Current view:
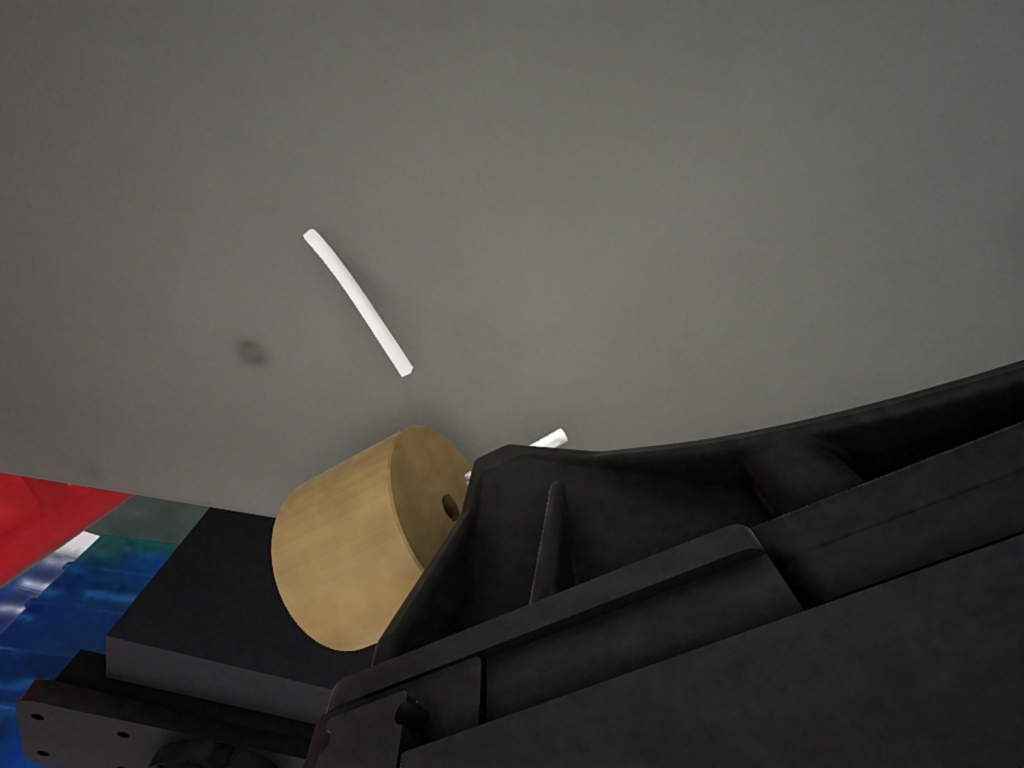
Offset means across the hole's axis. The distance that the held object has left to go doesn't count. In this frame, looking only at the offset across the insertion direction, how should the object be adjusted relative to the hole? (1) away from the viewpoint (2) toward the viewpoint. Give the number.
2

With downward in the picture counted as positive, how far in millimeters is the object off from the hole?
-5.1 mm

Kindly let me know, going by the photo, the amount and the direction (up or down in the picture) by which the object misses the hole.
Up, 5.1 mm

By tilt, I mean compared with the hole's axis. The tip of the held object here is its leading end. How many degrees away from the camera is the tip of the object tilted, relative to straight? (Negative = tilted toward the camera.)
-2.6°
